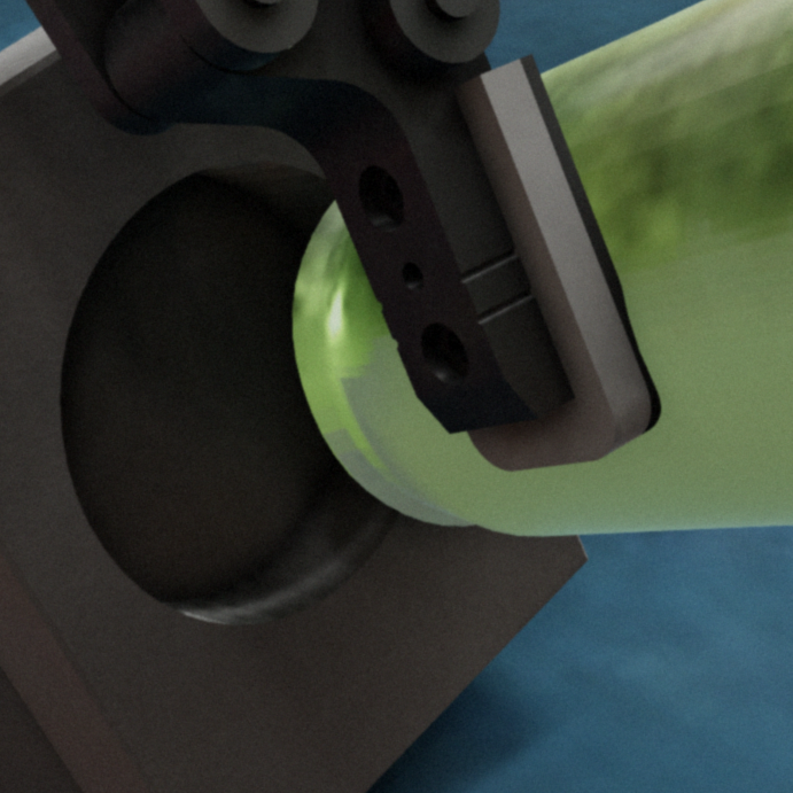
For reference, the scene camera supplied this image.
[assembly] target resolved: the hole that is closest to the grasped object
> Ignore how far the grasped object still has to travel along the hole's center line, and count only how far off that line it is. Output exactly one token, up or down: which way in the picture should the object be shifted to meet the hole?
down

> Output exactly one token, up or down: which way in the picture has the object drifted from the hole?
up

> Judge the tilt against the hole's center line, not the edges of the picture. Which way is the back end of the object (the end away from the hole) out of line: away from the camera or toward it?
Toward it

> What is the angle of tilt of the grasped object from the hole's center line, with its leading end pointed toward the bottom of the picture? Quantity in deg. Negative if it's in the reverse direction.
+8

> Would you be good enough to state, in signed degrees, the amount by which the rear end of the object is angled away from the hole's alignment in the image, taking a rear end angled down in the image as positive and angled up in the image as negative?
-8°

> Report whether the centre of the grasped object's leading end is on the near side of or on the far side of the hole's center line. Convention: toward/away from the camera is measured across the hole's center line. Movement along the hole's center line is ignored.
Far side
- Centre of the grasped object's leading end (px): (452, 338)
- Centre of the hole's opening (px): (261, 397)
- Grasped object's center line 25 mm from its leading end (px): (574, 310)
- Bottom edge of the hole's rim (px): (250, 626)
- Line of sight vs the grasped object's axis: 38°
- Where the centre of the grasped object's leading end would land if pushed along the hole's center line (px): (416, 337)
